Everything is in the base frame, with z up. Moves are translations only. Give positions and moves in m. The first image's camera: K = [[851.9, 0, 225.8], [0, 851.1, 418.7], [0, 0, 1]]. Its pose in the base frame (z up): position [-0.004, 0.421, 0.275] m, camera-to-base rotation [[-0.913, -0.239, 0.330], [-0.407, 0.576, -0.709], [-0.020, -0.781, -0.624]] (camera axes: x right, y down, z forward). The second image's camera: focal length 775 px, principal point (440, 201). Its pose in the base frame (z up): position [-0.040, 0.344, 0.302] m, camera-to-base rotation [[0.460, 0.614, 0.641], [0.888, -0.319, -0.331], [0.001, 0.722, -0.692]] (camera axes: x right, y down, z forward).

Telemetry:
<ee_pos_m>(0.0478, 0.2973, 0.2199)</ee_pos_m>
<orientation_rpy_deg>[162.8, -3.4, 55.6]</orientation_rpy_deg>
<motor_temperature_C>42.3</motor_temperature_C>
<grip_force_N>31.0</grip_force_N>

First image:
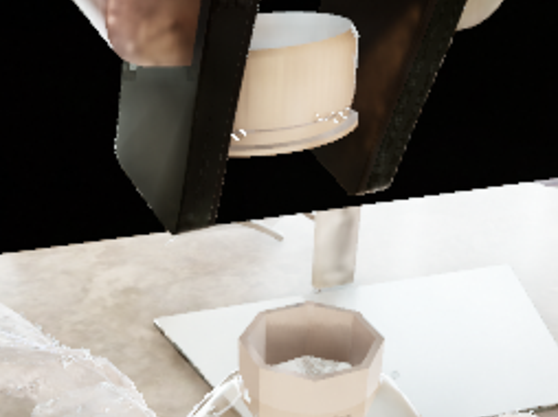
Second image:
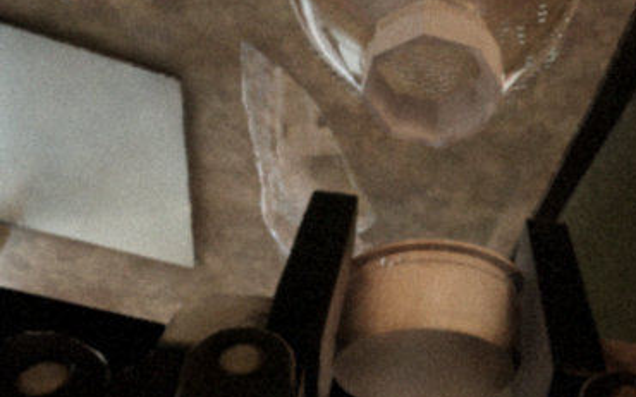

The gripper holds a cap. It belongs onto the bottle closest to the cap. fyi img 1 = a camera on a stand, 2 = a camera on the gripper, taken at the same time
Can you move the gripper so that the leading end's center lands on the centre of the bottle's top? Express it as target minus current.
(-0.0121, 0.0064, -0.0325)

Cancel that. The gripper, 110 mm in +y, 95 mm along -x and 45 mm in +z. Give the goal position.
(-0.0472, 0.4073, 0.2649)

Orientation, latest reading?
[162.8, -3.4, 55.6]
